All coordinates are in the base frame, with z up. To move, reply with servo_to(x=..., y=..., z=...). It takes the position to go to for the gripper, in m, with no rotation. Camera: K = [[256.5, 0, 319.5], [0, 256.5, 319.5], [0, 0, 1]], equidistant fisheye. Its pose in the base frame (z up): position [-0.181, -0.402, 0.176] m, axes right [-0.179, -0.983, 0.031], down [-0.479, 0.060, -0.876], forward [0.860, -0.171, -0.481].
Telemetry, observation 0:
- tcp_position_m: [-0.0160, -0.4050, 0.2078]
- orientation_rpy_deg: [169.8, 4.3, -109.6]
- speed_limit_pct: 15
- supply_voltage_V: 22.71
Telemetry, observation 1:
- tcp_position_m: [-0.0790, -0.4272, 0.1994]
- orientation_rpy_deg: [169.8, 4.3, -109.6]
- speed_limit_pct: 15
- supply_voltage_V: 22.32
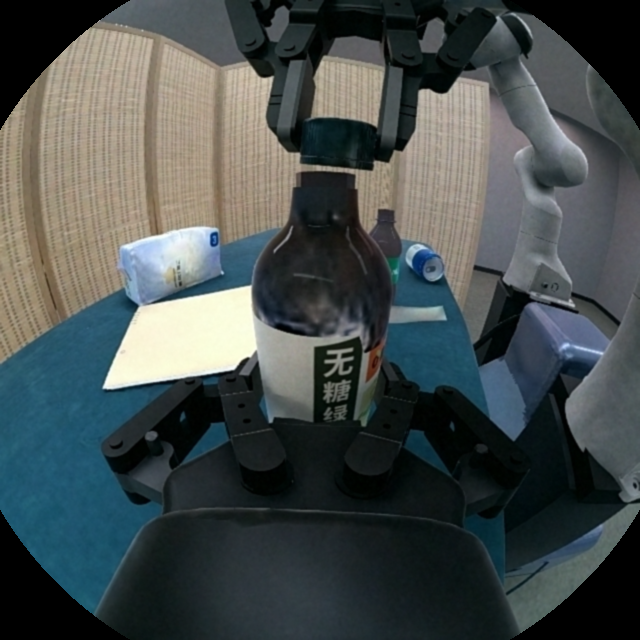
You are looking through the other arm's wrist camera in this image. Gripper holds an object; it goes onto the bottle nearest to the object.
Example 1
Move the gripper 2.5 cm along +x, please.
servo_to(x=-0.0540, y=-0.4272, z=0.1994)
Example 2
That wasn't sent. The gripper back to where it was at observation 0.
servo_to(x=-0.0160, y=-0.4050, z=0.2078)
